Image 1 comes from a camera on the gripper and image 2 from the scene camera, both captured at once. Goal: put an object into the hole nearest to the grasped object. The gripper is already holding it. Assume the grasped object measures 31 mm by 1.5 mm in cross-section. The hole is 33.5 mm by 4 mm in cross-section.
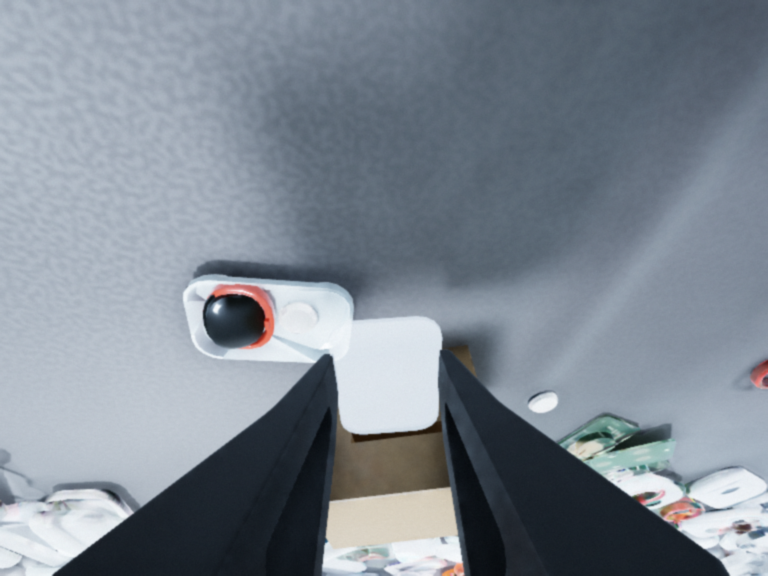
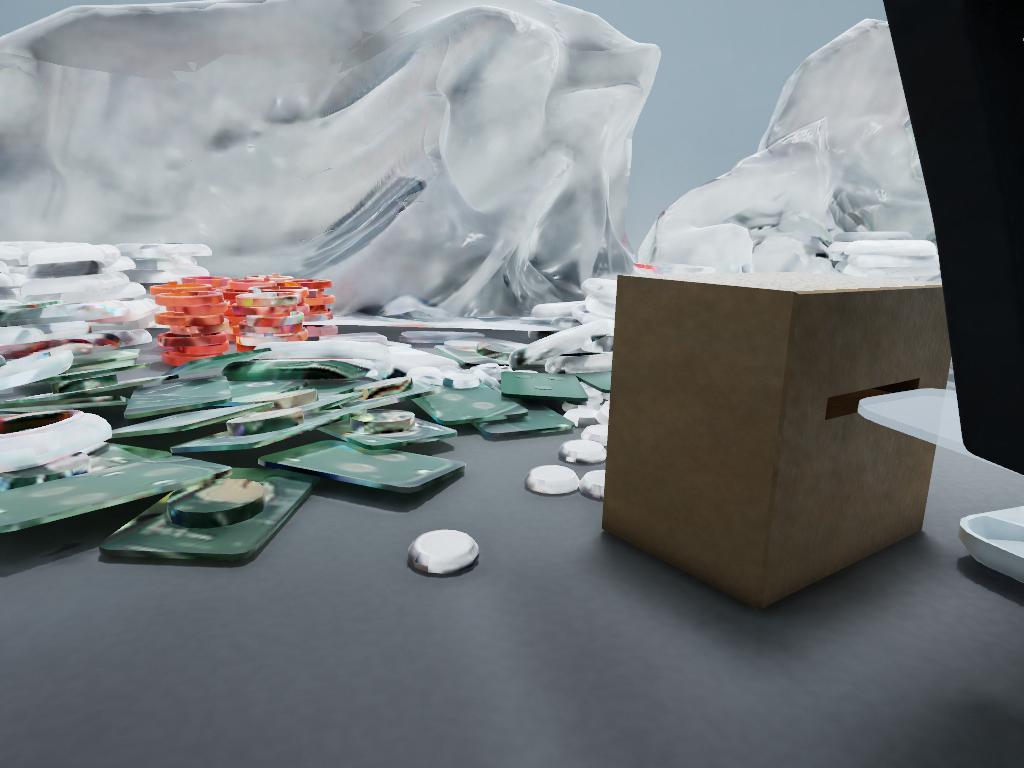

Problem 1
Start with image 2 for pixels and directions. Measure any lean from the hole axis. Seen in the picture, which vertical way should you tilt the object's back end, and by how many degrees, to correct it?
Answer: Up, 6°
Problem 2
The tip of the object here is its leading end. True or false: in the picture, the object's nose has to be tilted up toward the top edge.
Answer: False
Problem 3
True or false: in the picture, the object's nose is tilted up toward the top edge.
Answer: True
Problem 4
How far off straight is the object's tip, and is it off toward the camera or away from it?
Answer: 4°, away from the camera
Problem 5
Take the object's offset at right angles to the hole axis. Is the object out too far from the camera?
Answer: Yes
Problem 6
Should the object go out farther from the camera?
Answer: No
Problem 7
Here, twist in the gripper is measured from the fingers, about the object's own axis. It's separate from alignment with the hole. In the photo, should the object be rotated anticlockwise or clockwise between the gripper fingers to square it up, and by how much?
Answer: It should be rotated 3° clockwise between the fingers.
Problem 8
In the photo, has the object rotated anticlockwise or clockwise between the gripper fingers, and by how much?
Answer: It has rotated 3° anticlockwise between the fingers.
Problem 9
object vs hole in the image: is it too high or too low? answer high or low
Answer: high
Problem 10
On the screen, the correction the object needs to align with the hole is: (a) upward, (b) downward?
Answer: (b) downward
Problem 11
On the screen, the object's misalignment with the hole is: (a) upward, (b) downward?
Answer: (a) upward
